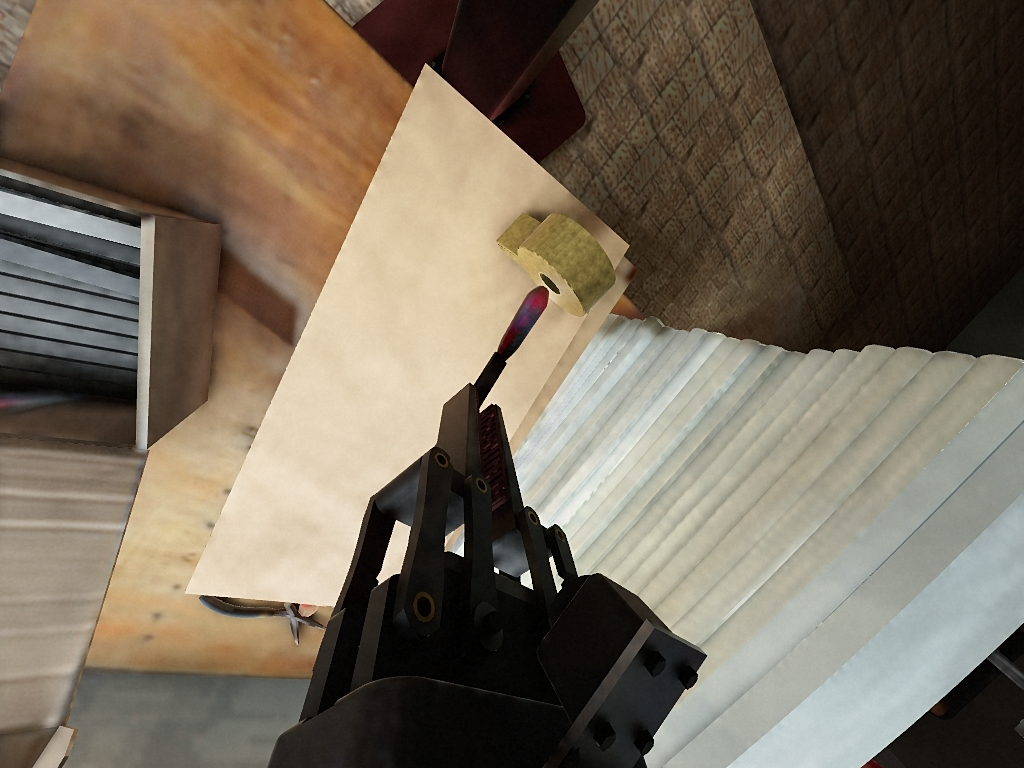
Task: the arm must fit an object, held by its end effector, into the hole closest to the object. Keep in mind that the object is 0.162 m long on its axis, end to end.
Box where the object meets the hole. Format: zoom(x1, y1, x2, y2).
zoom(470, 260, 590, 380)
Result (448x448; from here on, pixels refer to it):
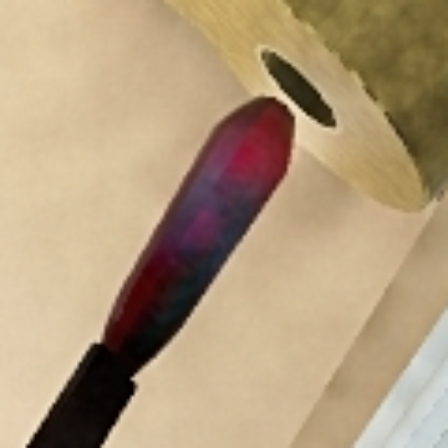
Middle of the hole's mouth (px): (298, 89)
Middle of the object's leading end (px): (272, 114)
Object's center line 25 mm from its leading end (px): (212, 211)
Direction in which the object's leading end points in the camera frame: [0.48, -0.81, 0.34]
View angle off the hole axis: 76°
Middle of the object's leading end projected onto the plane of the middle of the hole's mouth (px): (297, 88)
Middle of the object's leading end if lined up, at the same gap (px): (273, 115)
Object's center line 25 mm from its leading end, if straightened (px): (181, 209)
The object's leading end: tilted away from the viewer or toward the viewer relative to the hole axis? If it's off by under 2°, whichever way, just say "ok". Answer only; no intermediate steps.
Away
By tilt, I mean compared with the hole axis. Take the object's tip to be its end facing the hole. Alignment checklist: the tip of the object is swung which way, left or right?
left
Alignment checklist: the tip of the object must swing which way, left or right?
right
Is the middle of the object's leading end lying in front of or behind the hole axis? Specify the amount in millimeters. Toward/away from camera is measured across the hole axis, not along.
Unclear from this view: somewhere between 3.0 mm in front and 10.0 mm behind. A closer look or another angle would help.
